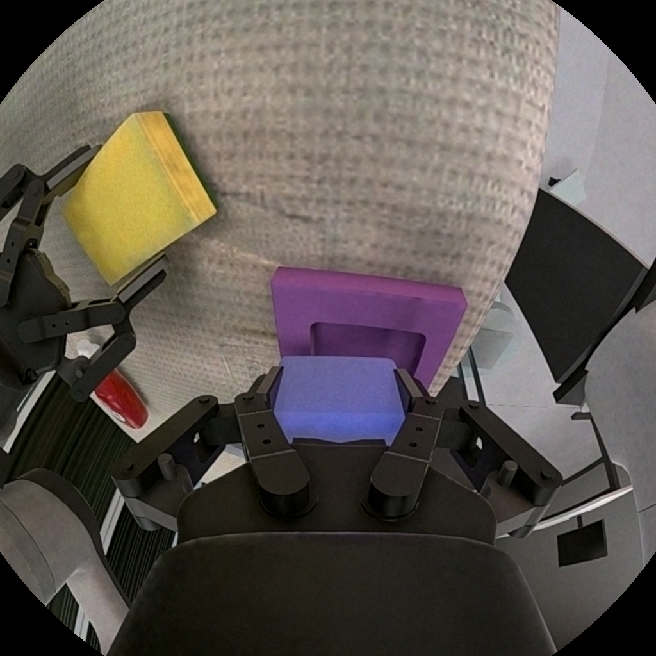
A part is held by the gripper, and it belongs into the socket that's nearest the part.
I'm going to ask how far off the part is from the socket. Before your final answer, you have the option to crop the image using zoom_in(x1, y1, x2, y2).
zoom_in(260, 230, 540, 510)
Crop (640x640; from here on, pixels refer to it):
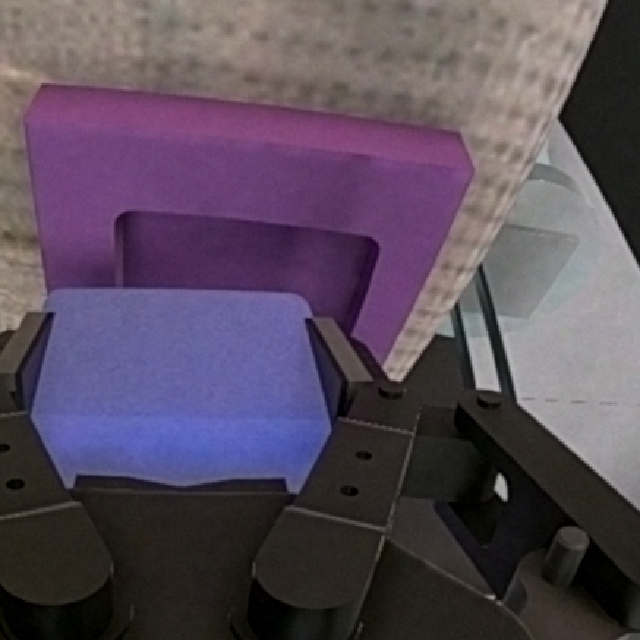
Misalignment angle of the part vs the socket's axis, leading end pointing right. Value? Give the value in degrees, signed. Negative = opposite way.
-5.6
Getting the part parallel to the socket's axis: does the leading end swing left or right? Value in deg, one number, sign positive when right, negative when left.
5.6
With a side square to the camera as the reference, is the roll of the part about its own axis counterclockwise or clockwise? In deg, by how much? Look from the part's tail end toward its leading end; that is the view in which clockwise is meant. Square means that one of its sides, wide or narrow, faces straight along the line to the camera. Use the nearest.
clockwise, 0.9 degrees
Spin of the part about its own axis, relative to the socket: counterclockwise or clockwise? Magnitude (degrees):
counterclockwise, 2.0 degrees
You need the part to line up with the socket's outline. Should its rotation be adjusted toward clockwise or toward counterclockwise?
It should be adjusted toward clockwise.
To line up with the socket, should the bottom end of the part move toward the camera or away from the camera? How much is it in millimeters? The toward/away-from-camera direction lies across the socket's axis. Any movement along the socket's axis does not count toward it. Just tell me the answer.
toward, 12.3 mm
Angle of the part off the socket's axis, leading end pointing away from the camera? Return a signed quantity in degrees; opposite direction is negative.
11.4
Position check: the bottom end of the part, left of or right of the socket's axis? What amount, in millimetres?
left, 15.9 mm
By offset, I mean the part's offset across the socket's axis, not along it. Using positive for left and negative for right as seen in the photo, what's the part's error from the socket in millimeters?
+15.9 mm
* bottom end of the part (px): (175, 379)
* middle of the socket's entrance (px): (237, 310)
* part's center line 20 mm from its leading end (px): (174, 431)
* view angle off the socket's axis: 50.5 degrees
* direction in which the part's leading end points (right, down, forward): [0.04, -0.52, 0.85]
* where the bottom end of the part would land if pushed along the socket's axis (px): (182, 329)
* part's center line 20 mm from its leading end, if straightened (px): (166, 438)
